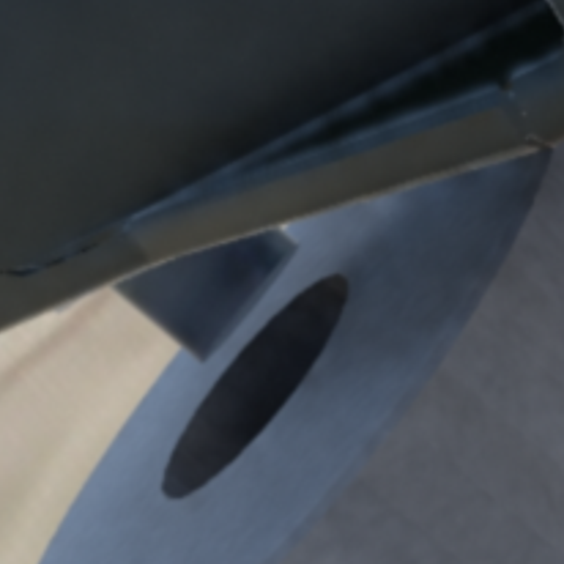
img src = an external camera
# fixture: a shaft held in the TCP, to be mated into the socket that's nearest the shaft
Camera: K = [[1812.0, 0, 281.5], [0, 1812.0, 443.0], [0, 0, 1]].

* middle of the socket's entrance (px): [253, 385]
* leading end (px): [250, 303]
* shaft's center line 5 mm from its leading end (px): [204, 265]
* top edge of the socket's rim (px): [344, 273]
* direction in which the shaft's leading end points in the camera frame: [0.77, 0.64, 0.00]
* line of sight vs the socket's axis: 76.4 degrees
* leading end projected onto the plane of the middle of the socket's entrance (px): [291, 336]

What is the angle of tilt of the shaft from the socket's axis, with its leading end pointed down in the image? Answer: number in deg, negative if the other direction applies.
0.2

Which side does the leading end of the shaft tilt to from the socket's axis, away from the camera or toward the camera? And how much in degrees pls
toward, 15.6 degrees
